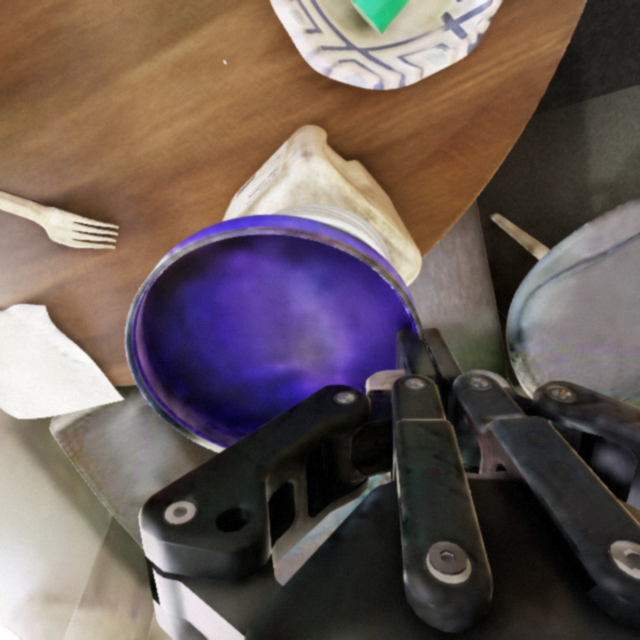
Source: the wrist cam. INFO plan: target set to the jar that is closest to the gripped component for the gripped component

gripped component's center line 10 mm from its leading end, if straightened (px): (277, 360)
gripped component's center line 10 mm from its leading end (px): (275, 362)
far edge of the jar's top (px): (310, 362)
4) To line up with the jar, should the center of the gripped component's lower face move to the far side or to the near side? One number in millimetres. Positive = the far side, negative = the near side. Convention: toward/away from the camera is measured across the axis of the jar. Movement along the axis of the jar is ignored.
20.6
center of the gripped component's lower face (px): (278, 344)
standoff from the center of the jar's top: 77.5 mm
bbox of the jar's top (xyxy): [231, 218, 393, 360]
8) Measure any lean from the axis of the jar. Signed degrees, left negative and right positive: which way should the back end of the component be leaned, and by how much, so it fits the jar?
+4°
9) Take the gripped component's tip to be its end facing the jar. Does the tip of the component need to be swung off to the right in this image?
No.
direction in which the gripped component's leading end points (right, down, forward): [0.05, -0.58, 0.82]
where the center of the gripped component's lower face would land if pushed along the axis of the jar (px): (285, 258)
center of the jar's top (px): (312, 295)
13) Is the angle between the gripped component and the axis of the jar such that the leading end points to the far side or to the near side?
near side
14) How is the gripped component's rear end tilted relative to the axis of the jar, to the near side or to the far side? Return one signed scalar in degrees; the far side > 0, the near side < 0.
5
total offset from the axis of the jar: 25.0 mm
